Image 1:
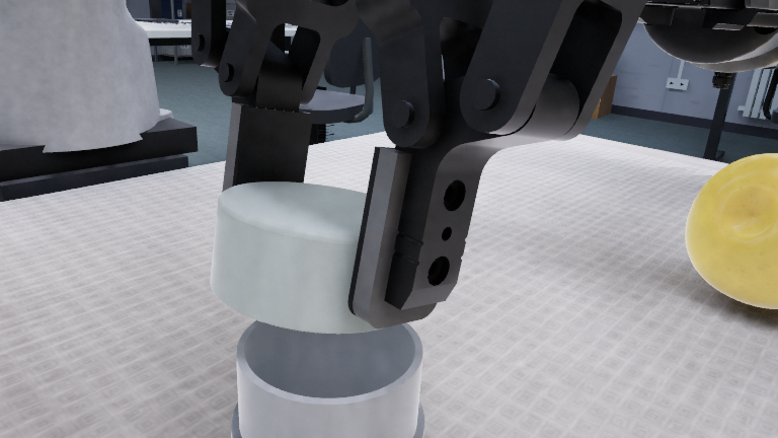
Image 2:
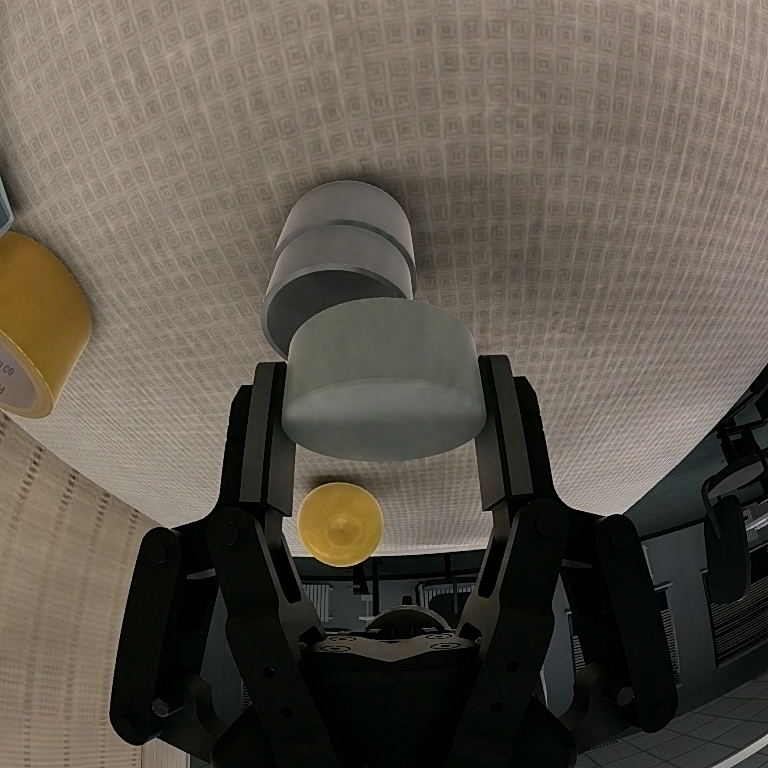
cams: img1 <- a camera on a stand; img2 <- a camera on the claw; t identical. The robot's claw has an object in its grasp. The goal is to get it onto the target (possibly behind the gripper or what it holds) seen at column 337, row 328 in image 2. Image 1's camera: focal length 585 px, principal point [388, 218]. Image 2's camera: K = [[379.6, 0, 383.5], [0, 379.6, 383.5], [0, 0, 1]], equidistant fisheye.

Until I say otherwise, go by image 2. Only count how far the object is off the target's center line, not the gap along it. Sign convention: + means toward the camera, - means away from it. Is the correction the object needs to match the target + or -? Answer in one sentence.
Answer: The correction is +.
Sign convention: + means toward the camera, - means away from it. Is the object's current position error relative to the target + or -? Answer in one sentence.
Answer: The error is -.
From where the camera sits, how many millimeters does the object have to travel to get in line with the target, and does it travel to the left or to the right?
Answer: 13.2 mm, to the left
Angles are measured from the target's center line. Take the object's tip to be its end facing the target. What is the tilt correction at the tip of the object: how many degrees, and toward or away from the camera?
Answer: 9° away from the camera
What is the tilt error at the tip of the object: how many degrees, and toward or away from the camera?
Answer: 9° toward the camera
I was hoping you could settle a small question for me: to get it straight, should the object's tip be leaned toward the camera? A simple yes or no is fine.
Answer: No
